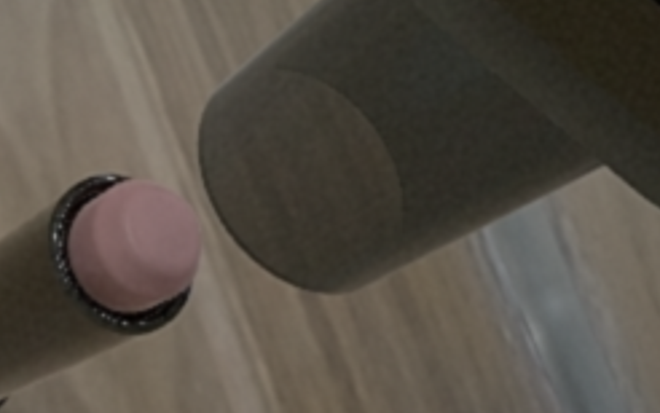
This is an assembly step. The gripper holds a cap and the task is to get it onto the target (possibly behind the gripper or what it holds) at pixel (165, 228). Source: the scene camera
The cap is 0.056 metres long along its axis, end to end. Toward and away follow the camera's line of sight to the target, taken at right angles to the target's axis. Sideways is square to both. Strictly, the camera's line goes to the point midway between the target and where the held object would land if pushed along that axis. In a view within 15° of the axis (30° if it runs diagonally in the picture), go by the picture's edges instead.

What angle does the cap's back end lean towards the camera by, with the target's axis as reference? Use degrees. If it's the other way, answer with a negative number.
0.8

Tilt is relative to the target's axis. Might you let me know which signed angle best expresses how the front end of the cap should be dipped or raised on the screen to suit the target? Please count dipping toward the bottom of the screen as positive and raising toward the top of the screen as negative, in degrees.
-4.1°

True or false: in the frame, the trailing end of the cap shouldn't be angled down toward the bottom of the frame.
False

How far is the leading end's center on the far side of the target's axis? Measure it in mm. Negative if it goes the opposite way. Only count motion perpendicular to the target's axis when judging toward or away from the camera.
-2

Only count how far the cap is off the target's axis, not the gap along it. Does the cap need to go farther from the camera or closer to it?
Farther from the camera, by 2 mm.
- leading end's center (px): (305, 176)
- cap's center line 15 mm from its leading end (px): (450, 78)
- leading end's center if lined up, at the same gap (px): (307, 147)
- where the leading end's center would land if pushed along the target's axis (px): (162, 254)
